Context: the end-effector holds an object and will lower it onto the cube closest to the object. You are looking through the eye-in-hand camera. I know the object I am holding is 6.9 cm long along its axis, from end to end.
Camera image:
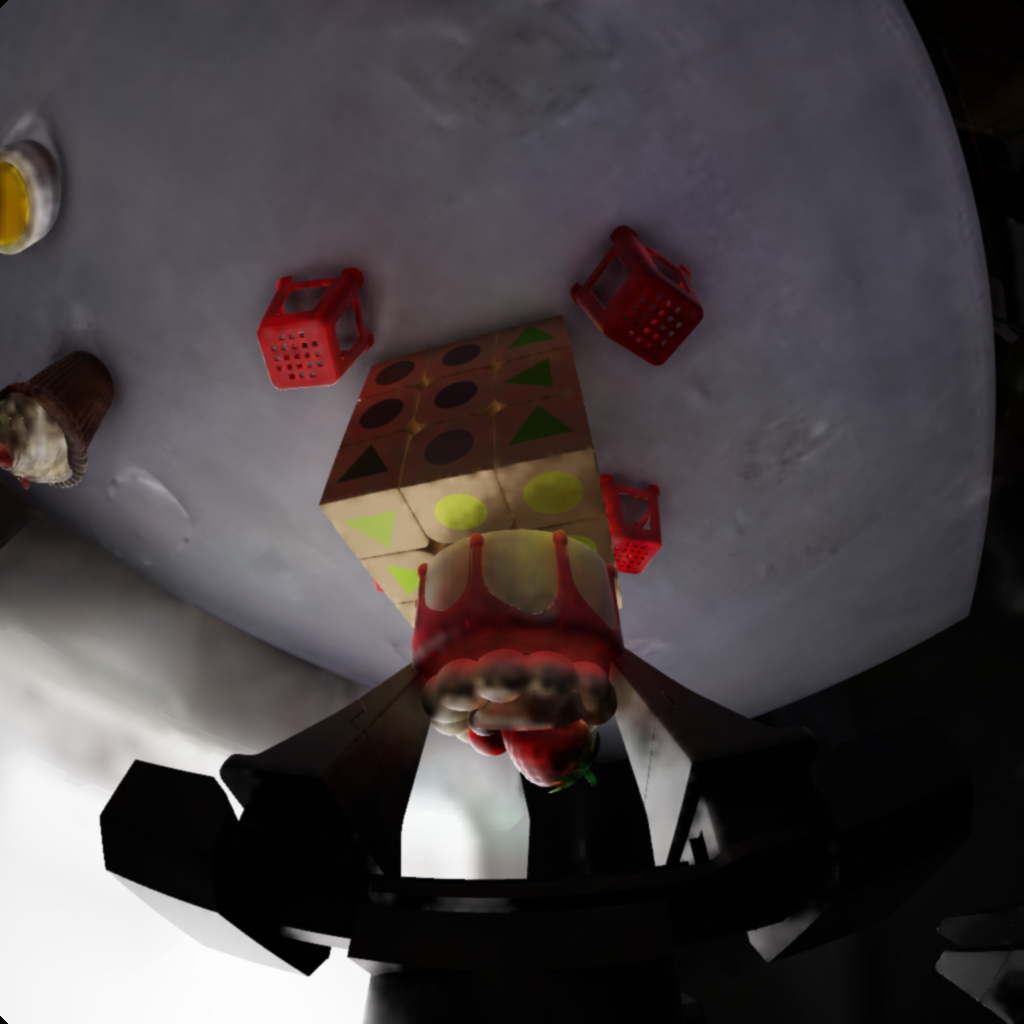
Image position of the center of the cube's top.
(488, 566)
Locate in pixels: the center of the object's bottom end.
(513, 587)
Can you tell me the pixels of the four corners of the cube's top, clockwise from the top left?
(315, 506), (597, 446), (623, 610), (421, 639)
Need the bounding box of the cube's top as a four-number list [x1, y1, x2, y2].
[315, 446, 623, 639]
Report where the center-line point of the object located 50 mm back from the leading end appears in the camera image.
(518, 729)
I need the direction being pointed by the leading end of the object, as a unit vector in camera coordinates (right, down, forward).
[-0.03, -0.73, 0.68]
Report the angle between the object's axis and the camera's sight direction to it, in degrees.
56 degrees
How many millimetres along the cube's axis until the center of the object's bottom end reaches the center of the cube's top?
9 mm
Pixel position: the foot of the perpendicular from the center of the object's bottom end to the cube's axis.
(487, 588)
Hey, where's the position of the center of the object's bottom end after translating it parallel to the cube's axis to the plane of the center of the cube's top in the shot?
(513, 565)
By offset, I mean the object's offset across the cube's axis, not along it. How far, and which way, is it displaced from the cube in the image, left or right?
9 mm right
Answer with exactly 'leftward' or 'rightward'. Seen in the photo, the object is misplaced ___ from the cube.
rightward
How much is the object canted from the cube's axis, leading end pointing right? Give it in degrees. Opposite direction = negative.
-1
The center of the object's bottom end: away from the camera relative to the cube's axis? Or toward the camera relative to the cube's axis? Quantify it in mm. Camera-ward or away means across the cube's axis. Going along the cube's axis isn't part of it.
Toward, 1 mm
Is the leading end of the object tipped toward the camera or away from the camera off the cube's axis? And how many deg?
0 degrees
